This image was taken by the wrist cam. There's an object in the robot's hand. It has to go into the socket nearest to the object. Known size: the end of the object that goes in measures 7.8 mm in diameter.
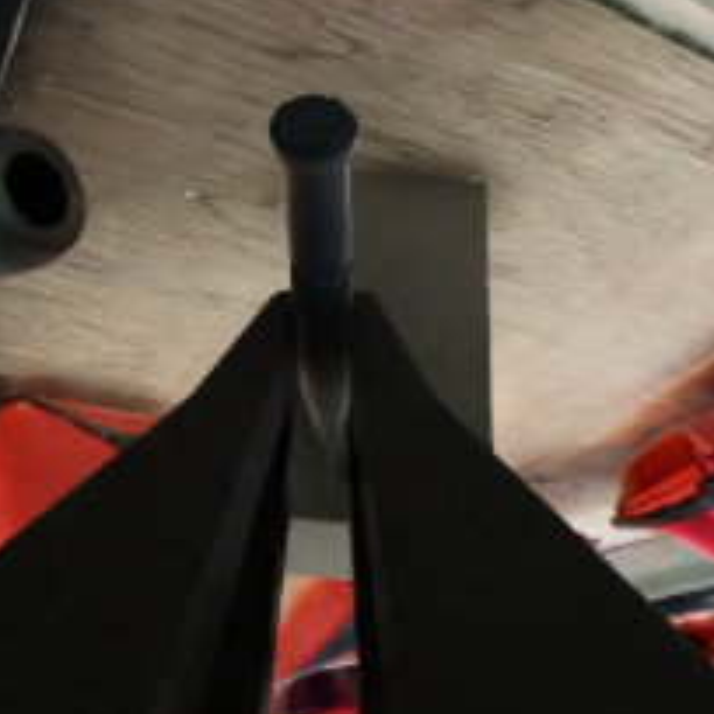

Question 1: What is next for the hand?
Shift the object 4.3 mm right. Then guide it straight in.
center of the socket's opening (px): (353, 458)
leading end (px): (330, 437)
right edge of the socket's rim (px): (378, 459)
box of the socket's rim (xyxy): [328, 433, 378, 484]
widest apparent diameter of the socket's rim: 51 px
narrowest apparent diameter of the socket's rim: 50 px
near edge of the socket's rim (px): (352, 484)
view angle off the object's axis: 23°
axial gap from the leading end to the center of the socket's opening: 9.6 mm
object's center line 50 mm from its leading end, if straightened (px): (333, 270)
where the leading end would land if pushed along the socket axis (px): (329, 460)
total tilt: 2°
